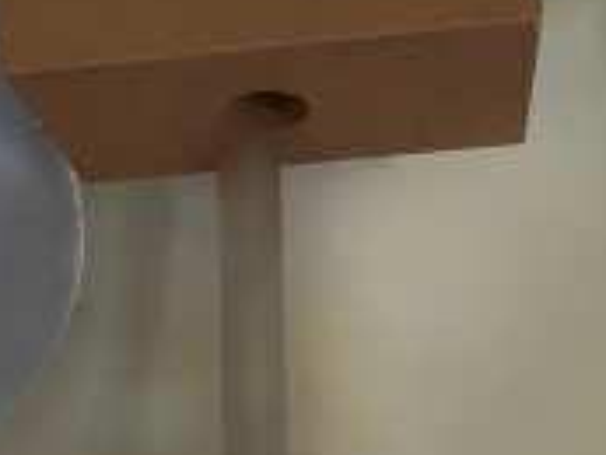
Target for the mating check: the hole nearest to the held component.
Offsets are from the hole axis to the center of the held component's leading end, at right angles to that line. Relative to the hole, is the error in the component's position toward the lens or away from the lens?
Away from the lens
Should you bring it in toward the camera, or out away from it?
In toward the camera
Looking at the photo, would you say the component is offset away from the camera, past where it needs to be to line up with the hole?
Yes
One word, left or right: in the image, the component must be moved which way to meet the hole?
right
